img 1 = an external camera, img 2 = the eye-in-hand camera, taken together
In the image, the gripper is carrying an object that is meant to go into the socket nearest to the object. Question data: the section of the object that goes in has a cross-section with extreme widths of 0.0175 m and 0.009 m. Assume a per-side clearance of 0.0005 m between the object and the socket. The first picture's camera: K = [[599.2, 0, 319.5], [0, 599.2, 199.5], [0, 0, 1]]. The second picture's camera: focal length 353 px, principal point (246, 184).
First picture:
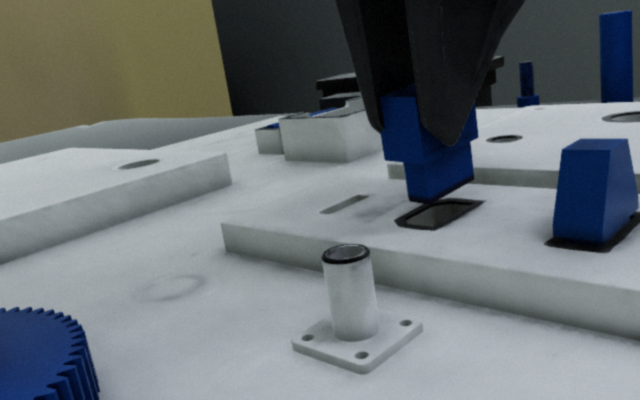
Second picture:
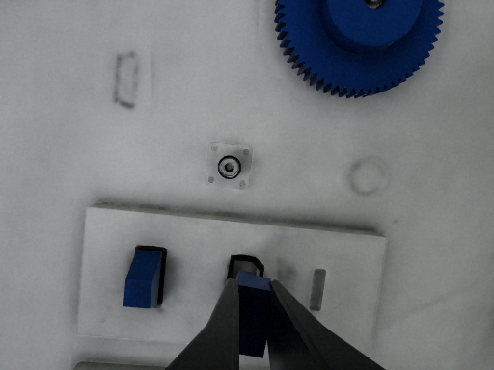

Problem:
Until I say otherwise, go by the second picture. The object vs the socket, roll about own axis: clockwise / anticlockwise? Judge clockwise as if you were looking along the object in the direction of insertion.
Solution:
clockwise
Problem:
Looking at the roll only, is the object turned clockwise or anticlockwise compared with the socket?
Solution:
clockwise
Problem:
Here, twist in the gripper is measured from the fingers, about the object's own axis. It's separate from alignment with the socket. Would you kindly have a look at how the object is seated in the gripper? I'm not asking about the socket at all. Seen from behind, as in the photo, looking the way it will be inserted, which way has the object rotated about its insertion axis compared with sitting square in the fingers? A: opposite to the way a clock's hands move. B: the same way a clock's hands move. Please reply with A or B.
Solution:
B
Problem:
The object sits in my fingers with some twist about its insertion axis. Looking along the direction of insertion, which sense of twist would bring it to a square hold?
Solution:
Counterclockwise
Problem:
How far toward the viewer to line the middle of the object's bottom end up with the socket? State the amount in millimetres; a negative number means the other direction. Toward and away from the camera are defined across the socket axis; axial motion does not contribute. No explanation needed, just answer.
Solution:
1.9
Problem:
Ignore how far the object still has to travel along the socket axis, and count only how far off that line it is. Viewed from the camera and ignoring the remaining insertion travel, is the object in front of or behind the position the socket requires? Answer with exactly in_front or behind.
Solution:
behind
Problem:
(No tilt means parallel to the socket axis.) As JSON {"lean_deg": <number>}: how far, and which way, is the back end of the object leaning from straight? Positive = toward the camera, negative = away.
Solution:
{"lean_deg": 4}
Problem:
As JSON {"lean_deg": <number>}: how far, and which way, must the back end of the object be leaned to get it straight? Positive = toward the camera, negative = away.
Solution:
{"lean_deg": -4}
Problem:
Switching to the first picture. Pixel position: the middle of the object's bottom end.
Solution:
(437, 189)
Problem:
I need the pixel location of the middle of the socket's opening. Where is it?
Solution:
(436, 212)
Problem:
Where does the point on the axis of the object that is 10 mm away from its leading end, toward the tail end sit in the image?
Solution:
(432, 149)
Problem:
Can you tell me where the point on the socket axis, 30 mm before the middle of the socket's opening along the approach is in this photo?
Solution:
(423, 86)
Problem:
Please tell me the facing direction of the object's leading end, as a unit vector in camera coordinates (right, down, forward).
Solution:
[0.18, 0.93, 0.32]
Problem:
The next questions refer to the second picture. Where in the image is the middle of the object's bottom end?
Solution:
(246, 294)
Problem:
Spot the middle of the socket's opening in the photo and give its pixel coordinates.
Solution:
(245, 284)
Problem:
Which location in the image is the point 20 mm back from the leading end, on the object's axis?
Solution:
(250, 315)
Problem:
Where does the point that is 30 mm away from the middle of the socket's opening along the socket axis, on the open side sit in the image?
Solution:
(252, 321)
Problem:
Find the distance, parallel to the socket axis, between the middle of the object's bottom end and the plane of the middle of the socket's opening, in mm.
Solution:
5.2 mm
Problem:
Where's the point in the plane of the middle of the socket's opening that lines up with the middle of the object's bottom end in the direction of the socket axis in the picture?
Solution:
(245, 289)
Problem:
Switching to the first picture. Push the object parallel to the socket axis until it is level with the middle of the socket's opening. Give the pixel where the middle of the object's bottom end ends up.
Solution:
(439, 210)
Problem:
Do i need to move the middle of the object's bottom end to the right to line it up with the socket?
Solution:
no
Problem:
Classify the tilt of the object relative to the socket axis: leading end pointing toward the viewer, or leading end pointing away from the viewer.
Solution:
away
